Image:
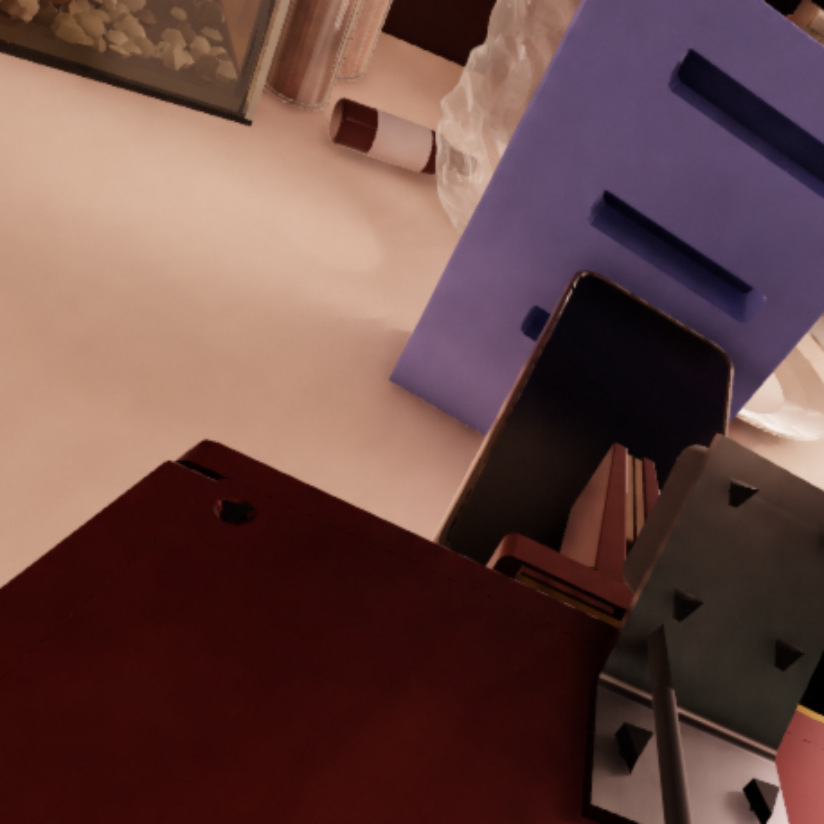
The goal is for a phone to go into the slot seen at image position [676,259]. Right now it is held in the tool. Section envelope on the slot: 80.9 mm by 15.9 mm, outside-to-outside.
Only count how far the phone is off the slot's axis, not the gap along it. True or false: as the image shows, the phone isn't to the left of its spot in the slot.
False
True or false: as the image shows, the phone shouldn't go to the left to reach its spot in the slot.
True
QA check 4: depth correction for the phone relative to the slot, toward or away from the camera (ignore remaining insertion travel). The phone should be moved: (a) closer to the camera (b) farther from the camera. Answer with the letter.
a
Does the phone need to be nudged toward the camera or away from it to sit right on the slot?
Toward it
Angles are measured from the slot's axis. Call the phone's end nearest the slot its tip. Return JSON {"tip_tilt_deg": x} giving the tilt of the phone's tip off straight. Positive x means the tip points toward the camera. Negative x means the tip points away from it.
{"tip_tilt_deg": 6}
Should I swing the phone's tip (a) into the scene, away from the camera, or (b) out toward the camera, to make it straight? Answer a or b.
a
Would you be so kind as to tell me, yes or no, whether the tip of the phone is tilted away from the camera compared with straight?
No
